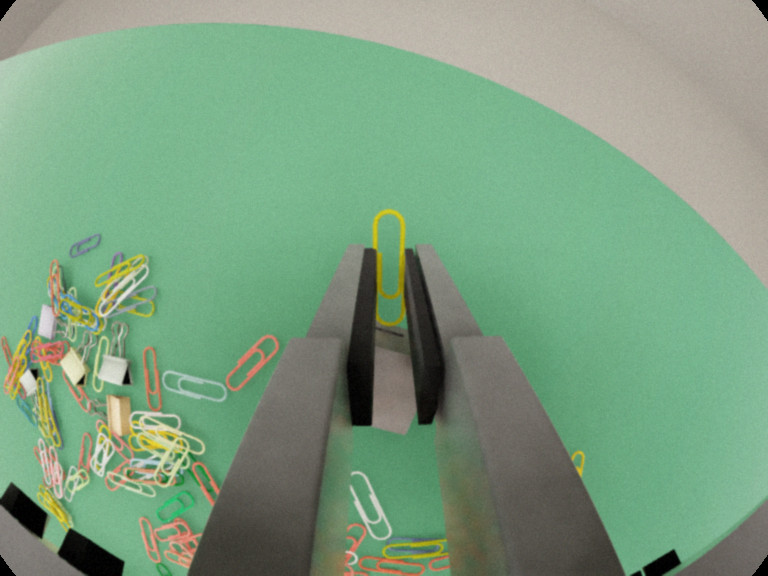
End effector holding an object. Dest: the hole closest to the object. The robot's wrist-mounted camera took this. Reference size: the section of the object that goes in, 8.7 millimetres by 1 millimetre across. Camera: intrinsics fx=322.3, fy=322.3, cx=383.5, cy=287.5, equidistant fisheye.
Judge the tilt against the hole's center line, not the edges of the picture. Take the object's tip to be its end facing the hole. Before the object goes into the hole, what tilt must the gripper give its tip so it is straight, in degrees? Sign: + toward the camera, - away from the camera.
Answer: +8°
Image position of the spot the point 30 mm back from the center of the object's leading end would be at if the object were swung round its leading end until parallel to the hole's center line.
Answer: [421, 222]
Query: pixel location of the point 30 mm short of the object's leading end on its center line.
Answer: [391, 220]
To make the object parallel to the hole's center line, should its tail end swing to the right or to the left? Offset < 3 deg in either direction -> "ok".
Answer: right
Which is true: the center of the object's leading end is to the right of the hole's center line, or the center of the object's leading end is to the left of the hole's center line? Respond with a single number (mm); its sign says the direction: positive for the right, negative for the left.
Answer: 0
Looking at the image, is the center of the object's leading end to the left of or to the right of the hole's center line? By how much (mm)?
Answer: 0 mm
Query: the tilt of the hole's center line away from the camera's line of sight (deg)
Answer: 62 deg
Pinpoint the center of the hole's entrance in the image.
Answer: [388, 331]
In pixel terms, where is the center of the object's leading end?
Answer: [389, 326]
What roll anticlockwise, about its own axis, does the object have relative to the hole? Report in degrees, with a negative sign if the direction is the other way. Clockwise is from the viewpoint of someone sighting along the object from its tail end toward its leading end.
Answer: 5
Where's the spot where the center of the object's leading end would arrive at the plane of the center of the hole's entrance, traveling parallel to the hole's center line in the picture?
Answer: [387, 330]
